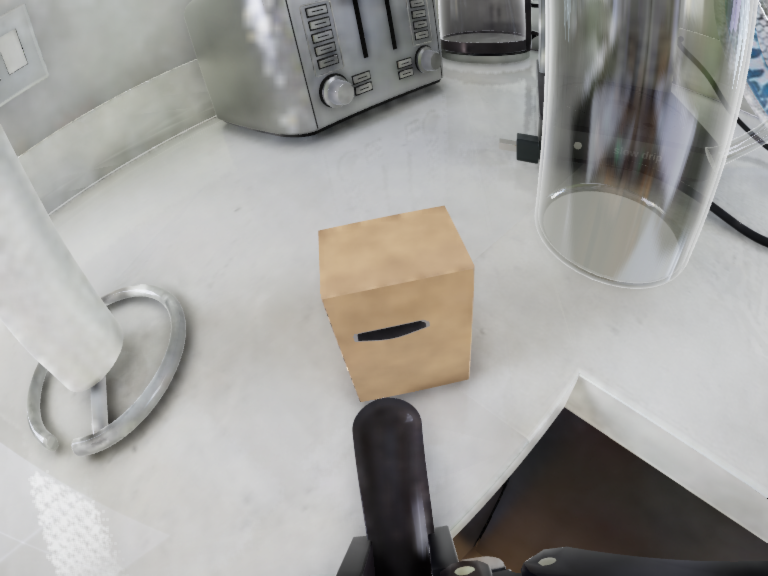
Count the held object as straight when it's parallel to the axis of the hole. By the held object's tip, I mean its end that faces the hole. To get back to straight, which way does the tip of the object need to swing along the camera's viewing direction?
Away from the camera
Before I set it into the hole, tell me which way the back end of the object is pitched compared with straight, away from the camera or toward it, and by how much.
Away from the camera by 6°
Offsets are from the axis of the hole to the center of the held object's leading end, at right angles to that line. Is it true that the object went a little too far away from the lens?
Yes
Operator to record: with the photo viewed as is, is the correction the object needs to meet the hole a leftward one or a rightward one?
Rightward
